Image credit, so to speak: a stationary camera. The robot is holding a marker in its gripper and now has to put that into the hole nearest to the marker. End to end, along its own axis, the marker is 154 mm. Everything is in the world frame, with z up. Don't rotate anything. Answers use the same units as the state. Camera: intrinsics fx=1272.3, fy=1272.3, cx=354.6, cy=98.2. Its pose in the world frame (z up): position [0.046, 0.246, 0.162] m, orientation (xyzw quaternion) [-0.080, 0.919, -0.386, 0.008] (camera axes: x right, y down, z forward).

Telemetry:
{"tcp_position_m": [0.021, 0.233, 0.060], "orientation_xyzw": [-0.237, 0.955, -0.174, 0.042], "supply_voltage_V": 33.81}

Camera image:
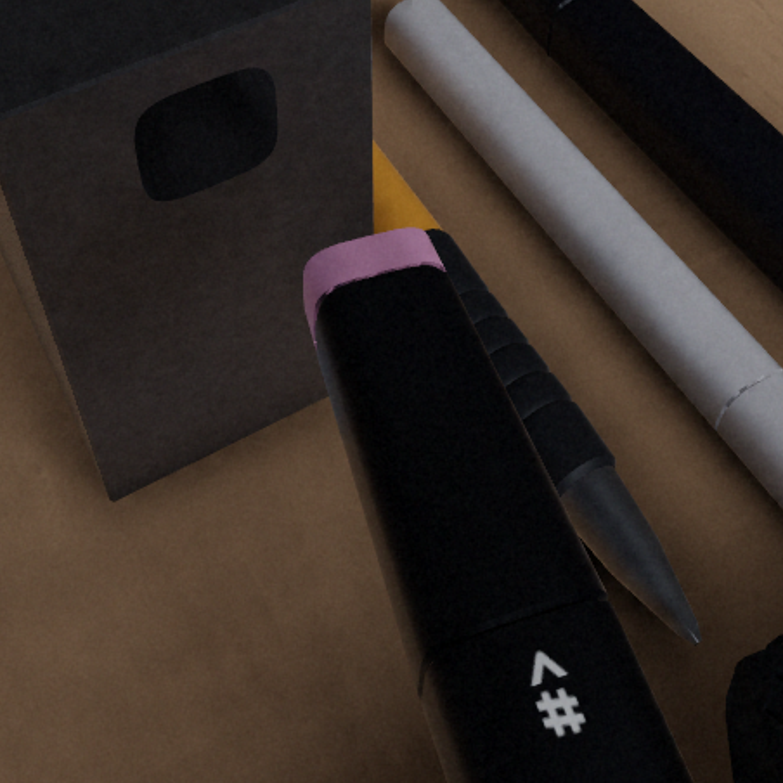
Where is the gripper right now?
[0.021, 0.233, 0.060]

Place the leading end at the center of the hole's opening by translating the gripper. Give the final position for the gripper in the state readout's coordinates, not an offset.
[0.039, 0.219, 0.060]
